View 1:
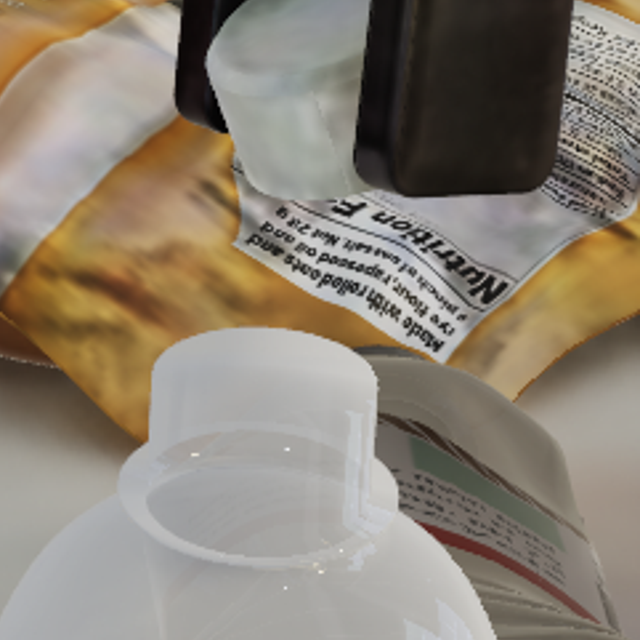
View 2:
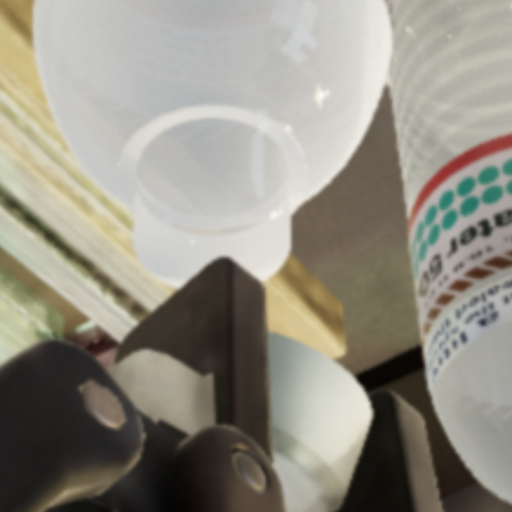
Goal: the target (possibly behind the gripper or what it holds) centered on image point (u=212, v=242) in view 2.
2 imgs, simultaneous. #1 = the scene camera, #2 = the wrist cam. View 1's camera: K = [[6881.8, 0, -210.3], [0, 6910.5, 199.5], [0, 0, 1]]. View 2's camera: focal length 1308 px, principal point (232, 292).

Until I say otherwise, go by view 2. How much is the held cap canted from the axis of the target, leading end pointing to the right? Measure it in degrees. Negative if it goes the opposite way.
21
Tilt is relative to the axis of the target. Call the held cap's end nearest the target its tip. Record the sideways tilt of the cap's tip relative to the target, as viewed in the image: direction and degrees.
Right, 21°
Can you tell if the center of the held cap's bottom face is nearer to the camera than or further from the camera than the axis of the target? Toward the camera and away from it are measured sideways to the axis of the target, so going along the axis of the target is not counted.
Nearer
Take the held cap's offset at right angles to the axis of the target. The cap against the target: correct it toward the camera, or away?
away
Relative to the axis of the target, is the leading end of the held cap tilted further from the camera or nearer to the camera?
Nearer
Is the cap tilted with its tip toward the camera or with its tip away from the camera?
It's tilted 5° with its tip toward the camera.
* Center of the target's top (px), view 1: (265, 380)
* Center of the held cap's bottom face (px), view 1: (367, 129)
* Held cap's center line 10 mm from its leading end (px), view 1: (337, 48)
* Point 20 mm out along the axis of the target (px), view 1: (275, 210)
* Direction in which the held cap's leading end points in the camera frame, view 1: [0.34, 0.84, 0.43]
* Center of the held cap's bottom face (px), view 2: (275, 388)
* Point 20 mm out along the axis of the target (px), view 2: (211, 348)
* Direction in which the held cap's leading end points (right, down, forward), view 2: [0.35, -0.77, 0.53]
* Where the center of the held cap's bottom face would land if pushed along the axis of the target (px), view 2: (269, 228)
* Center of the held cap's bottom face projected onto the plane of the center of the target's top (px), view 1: (350, 377)
